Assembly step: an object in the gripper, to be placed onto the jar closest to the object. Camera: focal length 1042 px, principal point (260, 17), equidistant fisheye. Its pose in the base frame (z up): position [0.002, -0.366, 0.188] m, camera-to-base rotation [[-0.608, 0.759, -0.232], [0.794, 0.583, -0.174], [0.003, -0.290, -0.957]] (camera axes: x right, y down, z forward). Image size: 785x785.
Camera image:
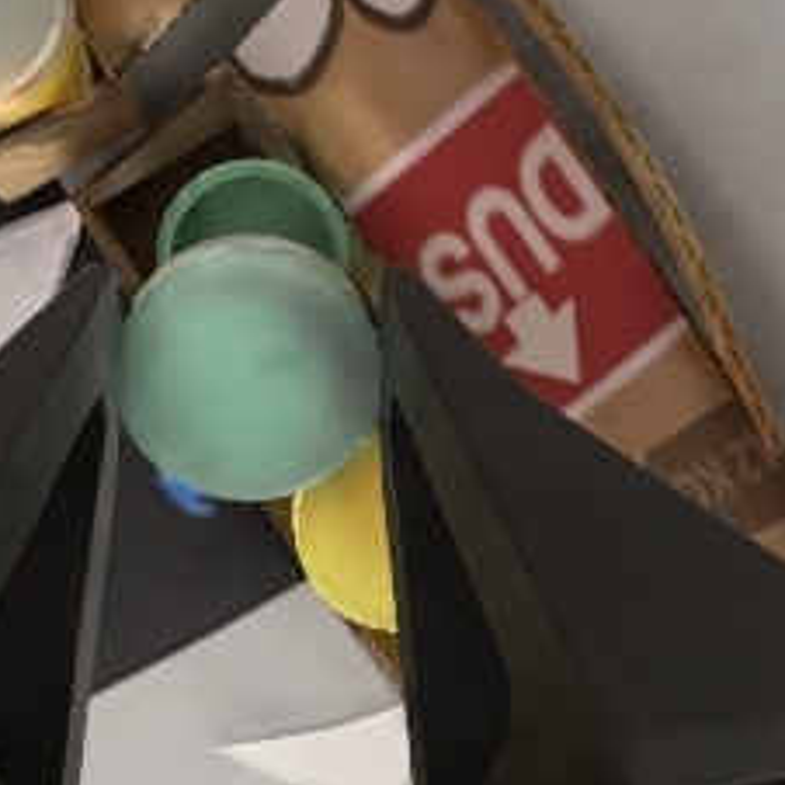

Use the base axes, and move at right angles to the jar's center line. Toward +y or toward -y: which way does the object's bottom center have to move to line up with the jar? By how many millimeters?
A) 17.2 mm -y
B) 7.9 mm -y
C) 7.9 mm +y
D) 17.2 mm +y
B
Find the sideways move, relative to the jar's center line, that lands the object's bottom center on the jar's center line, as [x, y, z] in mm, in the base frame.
[-11.0, -7.9, 0.0]
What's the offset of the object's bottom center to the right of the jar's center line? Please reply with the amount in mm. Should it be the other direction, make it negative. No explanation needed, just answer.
-0.4
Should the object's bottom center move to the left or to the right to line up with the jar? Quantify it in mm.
0.4 mm right
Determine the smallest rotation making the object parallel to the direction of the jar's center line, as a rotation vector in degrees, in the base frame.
[9, -11, 0]
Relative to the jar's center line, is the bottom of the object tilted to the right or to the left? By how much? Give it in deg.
0 deg
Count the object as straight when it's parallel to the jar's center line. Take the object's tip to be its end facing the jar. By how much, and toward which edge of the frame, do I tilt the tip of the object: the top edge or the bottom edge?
14° toward the bottom edge
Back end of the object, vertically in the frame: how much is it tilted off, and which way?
14°, down
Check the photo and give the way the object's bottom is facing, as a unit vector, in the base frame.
[-0.20, -0.15, -0.97]
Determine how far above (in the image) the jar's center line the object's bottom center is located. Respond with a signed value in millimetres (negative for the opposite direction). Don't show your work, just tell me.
-13.5
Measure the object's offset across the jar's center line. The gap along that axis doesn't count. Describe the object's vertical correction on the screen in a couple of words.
Move it up
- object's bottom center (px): (249, 358)
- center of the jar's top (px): (252, 253)
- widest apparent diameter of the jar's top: 192 px
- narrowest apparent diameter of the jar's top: 189 px
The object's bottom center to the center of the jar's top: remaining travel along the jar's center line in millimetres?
Unclear from nearly end-on: about 1 to 16 mm. A look from the side would help.
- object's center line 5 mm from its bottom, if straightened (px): (249, 359)
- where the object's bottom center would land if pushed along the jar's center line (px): (249, 355)
